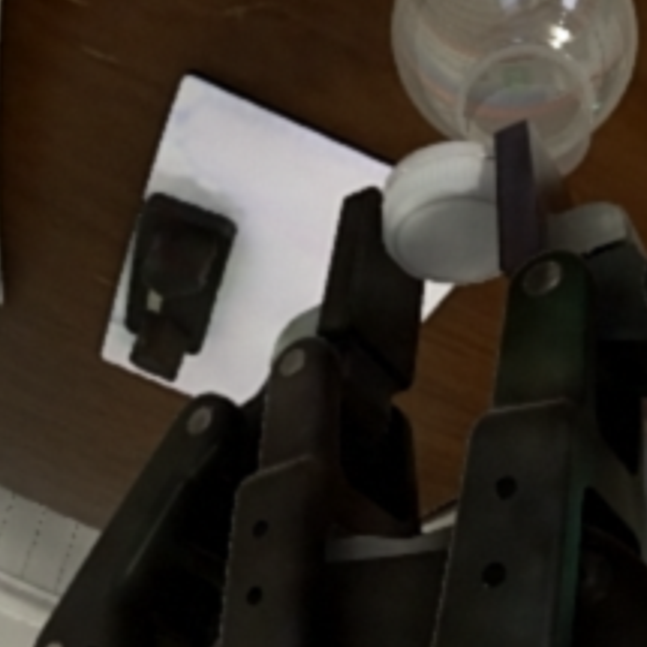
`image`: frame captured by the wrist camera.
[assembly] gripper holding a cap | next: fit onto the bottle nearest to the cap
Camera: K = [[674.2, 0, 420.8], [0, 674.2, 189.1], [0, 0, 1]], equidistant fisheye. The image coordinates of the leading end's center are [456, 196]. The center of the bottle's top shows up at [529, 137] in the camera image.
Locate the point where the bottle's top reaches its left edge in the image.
[466, 140]

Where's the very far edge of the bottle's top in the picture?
[530, 187]

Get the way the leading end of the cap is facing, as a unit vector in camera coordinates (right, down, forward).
[-0.01, -0.71, 0.71]

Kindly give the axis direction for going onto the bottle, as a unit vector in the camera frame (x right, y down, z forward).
[0.05, -0.62, 0.78]

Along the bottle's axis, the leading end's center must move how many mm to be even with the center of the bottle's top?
8.0 mm

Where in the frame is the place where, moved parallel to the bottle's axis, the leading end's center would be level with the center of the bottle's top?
[456, 171]

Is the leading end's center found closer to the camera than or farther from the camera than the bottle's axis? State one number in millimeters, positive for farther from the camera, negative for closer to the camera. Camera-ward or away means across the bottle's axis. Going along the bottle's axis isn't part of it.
7.5

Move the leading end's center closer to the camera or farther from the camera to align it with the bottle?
Closer

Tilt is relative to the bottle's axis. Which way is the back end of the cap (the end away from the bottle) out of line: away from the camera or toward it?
Away from the camera
